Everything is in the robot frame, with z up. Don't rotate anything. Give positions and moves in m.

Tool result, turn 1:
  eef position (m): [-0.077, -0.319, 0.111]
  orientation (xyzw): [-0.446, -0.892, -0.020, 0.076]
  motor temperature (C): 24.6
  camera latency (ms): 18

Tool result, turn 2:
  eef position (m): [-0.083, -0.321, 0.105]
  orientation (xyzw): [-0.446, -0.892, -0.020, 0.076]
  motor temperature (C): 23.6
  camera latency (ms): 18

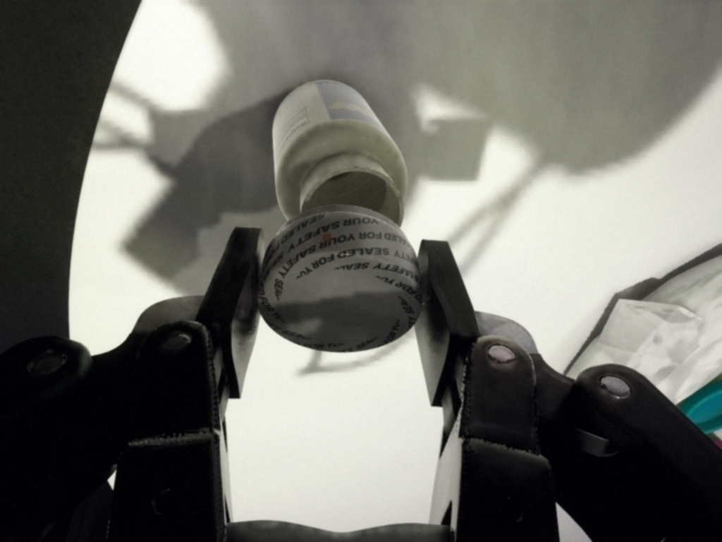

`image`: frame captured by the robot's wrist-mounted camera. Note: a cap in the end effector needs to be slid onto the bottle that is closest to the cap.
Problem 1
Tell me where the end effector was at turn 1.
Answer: [-0.077, -0.319, 0.111]
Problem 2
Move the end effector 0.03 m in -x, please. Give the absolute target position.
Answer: [-0.113, -0.321, 0.105]
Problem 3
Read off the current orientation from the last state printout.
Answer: [-0.446, -0.892, -0.020, 0.076]
